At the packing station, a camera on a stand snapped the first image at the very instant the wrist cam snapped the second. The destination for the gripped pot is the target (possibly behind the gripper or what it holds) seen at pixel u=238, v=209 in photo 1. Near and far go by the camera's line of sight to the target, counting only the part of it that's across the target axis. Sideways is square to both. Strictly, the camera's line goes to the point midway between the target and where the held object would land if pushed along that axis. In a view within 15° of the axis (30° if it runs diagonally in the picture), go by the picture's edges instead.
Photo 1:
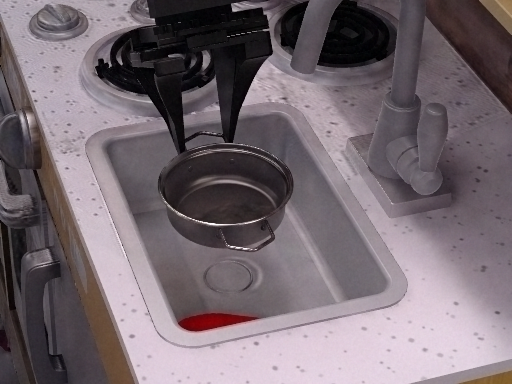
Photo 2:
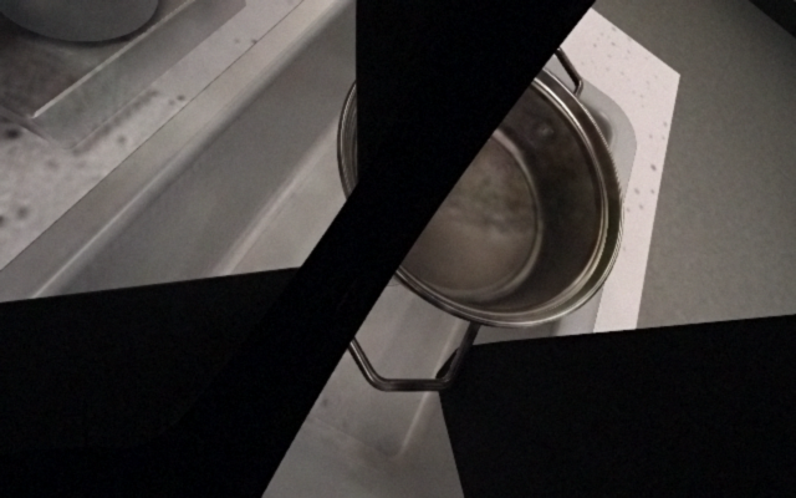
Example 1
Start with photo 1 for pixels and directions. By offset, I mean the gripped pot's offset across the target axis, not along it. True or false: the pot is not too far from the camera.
True

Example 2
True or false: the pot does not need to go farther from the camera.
False

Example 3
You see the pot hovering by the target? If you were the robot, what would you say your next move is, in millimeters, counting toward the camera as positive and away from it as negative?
-11.6 mm

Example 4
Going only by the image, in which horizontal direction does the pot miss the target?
Leftward

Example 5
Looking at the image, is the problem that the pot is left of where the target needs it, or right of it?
It's left of it.
